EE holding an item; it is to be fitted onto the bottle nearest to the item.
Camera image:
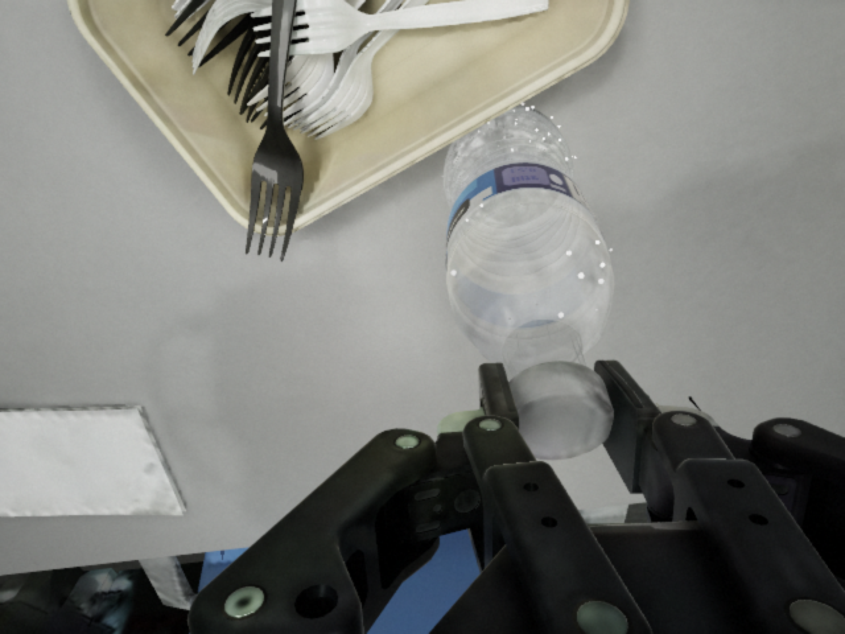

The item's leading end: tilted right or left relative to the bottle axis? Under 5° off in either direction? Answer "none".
none
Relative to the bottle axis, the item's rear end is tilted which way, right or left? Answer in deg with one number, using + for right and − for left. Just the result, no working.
+1
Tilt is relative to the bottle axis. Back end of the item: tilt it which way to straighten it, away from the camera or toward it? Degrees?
Toward the camera, 7°
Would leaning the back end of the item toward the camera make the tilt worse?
No
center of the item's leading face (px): (552, 395)
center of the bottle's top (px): (545, 370)
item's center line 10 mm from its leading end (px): (558, 423)
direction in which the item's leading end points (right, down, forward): [0.00, -0.65, 0.76]
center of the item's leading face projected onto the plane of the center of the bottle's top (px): (548, 375)
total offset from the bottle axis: 2.0 mm
